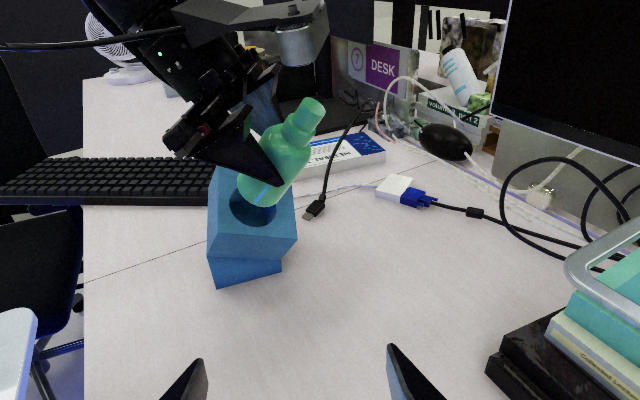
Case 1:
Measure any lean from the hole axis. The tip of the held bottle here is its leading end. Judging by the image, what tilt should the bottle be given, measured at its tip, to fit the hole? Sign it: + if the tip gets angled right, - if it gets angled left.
4°
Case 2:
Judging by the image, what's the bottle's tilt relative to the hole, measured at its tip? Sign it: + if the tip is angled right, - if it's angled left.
-4°
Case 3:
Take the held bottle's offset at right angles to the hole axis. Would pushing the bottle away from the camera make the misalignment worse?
No
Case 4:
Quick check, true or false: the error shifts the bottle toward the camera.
True
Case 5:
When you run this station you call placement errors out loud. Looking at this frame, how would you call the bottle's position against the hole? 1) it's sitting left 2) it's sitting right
1
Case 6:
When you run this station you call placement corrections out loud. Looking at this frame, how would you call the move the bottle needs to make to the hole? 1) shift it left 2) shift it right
2
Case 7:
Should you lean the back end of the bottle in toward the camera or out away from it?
toward
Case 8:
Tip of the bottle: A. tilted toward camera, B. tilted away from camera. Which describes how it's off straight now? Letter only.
A
